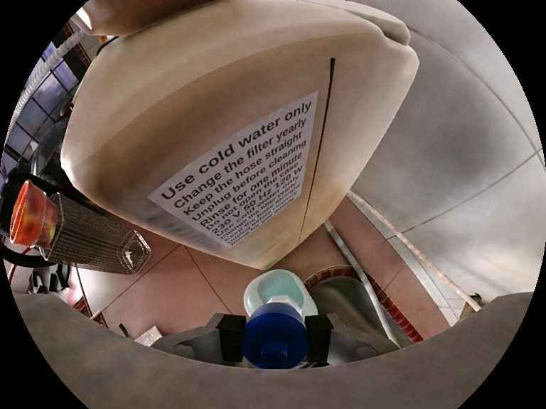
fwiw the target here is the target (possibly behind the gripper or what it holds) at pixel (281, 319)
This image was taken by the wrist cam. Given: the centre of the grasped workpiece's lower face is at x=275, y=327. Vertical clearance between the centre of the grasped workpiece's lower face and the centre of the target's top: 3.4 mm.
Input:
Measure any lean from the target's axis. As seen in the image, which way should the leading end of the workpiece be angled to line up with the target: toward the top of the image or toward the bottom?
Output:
bottom

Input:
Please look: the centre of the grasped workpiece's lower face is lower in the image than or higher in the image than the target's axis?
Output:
Lower
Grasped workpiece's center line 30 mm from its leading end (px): x=274, y=351
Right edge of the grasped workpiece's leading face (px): x=303, y=326
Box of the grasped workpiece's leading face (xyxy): [248, 301, 303, 350]
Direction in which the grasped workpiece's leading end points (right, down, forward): [0.04, 0.30, 0.95]
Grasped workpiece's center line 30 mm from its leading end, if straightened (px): x=274, y=347
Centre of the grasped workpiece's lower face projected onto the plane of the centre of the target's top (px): x=276, y=325
